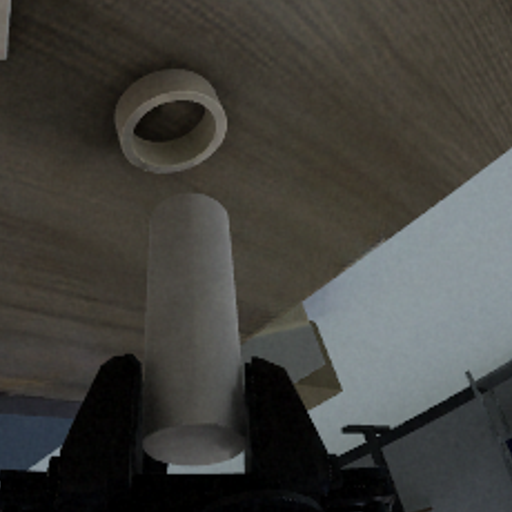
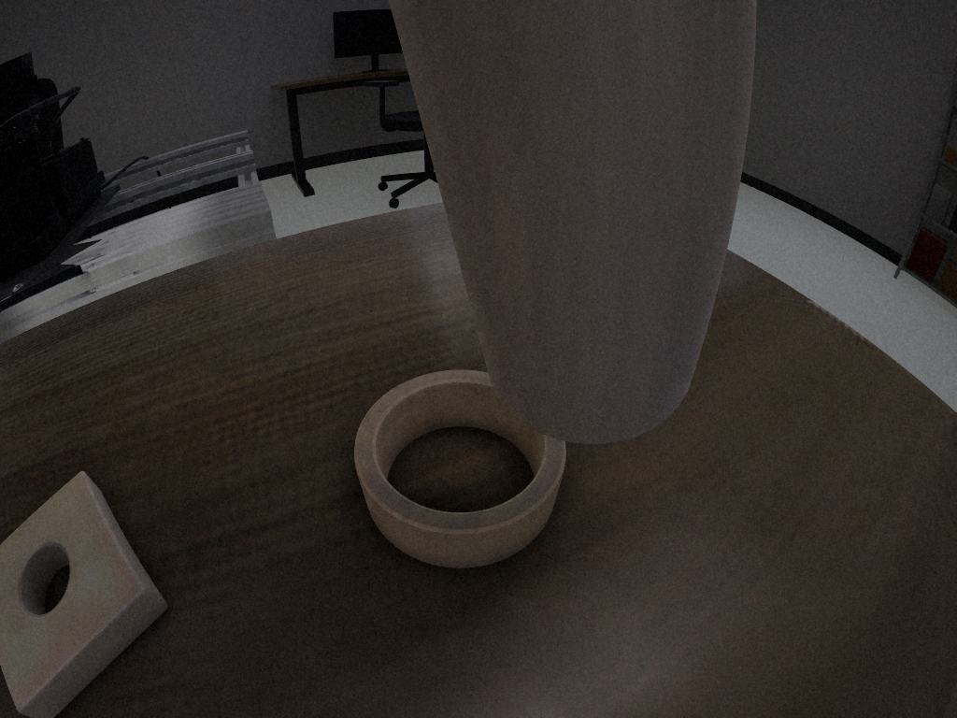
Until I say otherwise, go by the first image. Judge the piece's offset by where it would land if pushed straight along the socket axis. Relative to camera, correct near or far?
Near
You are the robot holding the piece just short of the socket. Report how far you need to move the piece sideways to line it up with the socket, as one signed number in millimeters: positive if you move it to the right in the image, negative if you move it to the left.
+5.3 mm
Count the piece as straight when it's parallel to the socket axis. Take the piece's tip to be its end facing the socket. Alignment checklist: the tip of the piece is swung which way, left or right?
right
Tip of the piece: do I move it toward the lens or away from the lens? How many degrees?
Toward the lens, 10°
